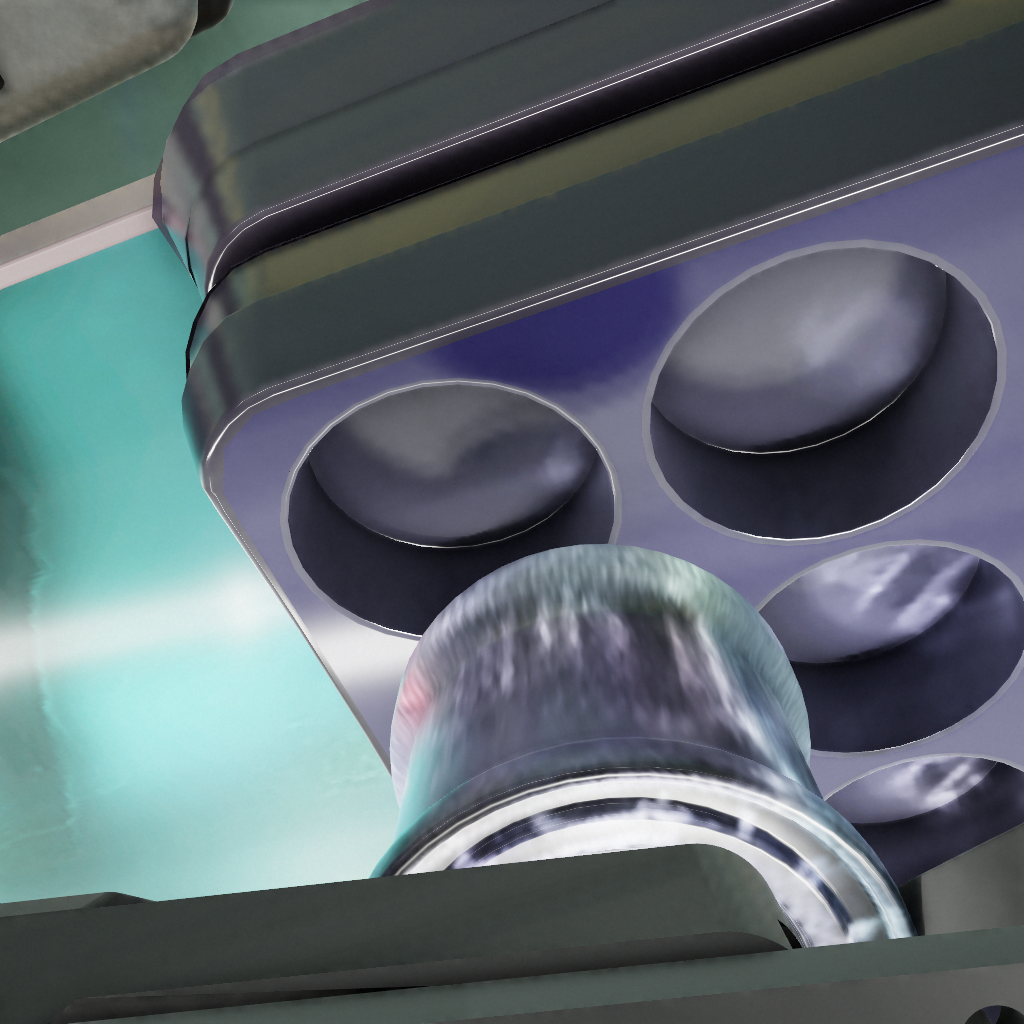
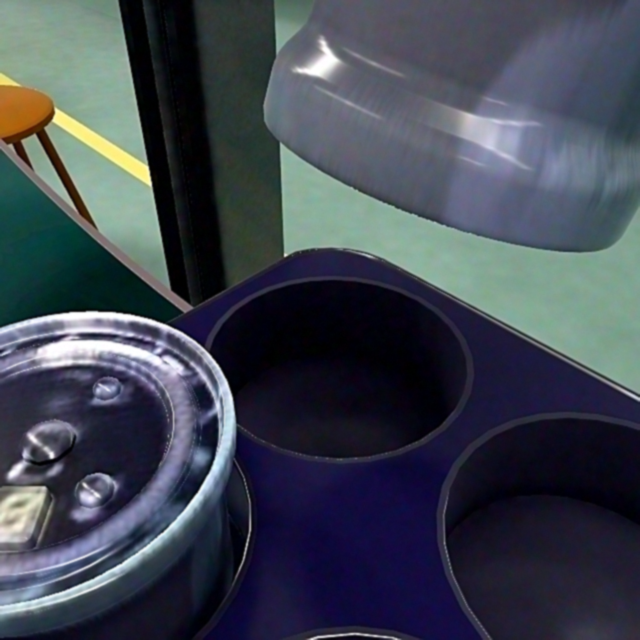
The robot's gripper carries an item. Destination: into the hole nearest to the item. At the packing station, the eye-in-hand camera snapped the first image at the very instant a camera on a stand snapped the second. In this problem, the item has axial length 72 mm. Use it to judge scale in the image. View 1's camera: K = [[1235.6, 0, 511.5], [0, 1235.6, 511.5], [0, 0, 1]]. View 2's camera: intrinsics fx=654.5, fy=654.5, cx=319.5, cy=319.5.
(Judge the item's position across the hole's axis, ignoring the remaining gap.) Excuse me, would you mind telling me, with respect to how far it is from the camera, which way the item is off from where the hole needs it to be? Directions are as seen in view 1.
Too near the camera
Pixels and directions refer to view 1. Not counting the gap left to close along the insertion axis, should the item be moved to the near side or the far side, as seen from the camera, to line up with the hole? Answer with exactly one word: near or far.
far
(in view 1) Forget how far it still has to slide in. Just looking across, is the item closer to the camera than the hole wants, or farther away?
closer
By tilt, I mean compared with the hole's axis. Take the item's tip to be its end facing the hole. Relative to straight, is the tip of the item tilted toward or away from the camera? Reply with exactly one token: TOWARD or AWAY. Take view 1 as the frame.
AWAY
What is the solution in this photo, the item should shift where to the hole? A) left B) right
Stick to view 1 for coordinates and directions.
A
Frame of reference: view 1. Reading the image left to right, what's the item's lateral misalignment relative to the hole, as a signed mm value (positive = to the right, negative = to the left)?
+27 mm
